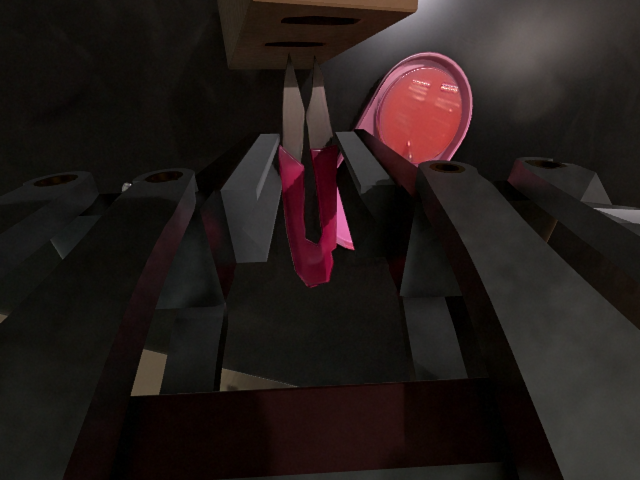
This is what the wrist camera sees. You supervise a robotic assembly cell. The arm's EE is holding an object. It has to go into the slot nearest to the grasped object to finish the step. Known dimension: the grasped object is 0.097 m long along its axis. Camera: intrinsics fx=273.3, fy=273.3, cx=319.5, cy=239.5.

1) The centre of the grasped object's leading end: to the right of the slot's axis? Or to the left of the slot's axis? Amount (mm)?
Right, 1.7 mm
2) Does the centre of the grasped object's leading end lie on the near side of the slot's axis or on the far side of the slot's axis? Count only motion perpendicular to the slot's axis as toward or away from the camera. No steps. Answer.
Near side
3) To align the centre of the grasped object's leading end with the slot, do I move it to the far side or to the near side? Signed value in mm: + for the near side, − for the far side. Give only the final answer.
-2.3
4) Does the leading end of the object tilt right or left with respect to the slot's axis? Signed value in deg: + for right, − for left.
0
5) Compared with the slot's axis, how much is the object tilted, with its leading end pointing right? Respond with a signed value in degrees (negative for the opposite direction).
0
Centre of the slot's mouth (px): [296, 44]
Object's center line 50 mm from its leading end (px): [310, 191]
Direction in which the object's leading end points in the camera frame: [-0.05, -0.92, -0.40]
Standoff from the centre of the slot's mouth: 3.0 mm
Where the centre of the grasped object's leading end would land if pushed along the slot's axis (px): [301, 42]
